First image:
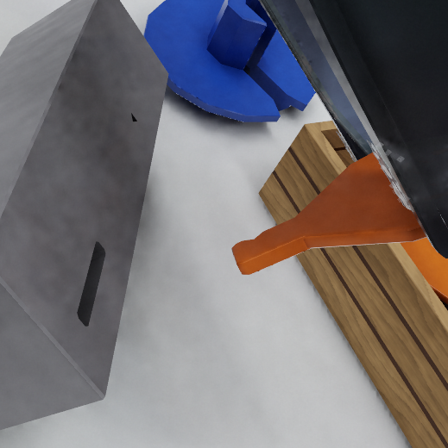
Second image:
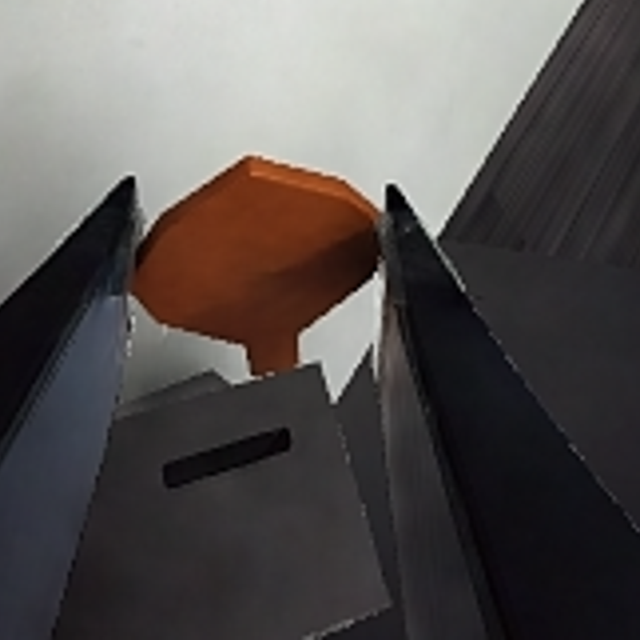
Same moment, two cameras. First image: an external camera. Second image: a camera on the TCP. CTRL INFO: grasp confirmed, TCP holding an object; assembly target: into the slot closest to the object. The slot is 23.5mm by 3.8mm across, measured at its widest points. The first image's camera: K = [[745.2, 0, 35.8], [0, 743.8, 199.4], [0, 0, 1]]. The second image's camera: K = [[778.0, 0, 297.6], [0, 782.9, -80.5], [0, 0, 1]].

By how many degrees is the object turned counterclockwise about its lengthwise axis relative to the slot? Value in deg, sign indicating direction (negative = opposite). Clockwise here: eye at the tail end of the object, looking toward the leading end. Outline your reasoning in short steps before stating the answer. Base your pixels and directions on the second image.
Across its leading end, its midline runs from [249, 368] to [299, 357]
Matched to the slot, that would run from [249, 372] to [298, 354]
So it's rolled about 7° clockwise
Answer: -7
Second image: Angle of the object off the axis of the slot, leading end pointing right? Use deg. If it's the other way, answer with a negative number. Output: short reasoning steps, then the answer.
Leading end at [274, 363]
50 mm back along its center line: [253, 200]
If it were straight, that would be at [367, 214]
The difference has a component of 111.1 px left
At about 8.44 px/mm, that's 111.1 / 8.44 = 13.2 mm
Its tail end leans asin(13.2 / 50) = 15° that way, so its leading end points right
Answer: +15
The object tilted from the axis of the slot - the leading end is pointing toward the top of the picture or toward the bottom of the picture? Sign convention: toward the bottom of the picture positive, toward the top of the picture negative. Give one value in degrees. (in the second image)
+1
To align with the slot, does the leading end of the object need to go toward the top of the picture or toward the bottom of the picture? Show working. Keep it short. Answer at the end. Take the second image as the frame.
Leading end at [274, 363], slot at [228, 456]
Gap along the axis ≈ 29.1 mm
Pushed straight in, it lands at [239, 418]
Its miss has a component of 39.1 px toward the top of the picture
Scale that way ≈ 6.52 px/mm
Offset = 39.1 / 6.52 = 6.0 mm
Answer: down
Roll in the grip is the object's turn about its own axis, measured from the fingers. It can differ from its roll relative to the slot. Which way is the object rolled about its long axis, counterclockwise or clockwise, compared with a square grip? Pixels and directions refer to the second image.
counterclockwise
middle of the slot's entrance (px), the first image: [92, 281]
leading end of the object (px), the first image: [236, 261]
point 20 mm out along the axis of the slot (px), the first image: [178, 247]
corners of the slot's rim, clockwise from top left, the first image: [96, 239], [106, 251], [87, 329], [76, 315]
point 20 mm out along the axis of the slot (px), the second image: [251, 423]
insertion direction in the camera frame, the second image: [-0.24, 0.72, 0.66]
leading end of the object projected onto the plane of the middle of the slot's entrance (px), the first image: [103, 310]
